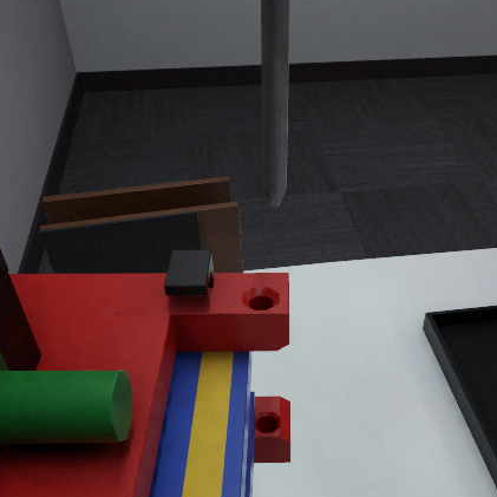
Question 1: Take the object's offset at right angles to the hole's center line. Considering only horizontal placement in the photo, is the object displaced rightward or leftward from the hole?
It's displaced rightward.
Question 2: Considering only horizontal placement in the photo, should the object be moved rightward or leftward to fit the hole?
It should be moved leftward.
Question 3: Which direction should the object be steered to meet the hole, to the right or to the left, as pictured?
It should be steered to the left.
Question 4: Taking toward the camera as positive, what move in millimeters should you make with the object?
-2 mm
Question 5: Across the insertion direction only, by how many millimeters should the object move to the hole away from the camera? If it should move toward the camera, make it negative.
+2 mm
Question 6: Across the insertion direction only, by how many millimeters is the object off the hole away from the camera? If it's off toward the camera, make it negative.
-2 mm
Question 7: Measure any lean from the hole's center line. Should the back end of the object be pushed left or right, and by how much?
Left, 2°
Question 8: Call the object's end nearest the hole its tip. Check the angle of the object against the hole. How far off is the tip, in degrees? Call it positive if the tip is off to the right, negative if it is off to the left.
-2°
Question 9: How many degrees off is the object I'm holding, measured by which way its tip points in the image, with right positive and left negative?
-2°
